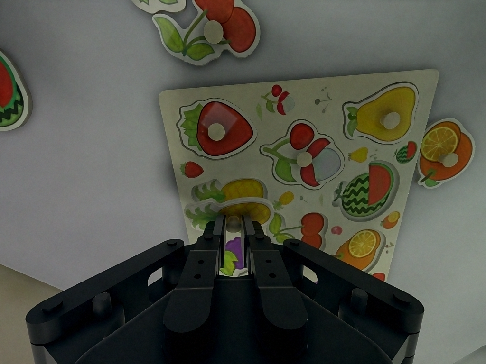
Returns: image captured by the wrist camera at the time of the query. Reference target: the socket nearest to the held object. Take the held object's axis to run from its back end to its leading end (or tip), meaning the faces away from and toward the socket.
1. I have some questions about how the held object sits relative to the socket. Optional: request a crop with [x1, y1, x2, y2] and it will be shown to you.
[170, 130, 320, 280]
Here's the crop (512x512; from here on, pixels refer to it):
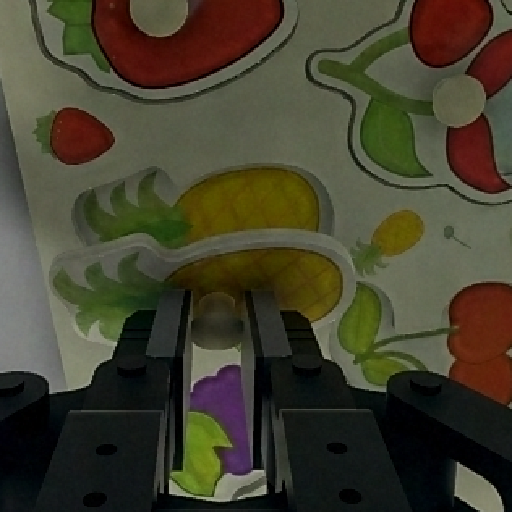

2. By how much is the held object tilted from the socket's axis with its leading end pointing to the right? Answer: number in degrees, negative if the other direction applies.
2

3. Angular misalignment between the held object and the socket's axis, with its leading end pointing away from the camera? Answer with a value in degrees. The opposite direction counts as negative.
-23

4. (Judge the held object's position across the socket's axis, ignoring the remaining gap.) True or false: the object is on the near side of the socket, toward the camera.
True
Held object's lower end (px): [207, 282]
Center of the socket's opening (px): [207, 234]
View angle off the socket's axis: 26 degrees
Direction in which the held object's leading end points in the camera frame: [-0.03, -0.70, 0.71]
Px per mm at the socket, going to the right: 3.7
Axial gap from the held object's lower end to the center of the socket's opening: 29.4 mm
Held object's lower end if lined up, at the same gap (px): [208, 290]
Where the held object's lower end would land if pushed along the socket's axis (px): [205, 228]
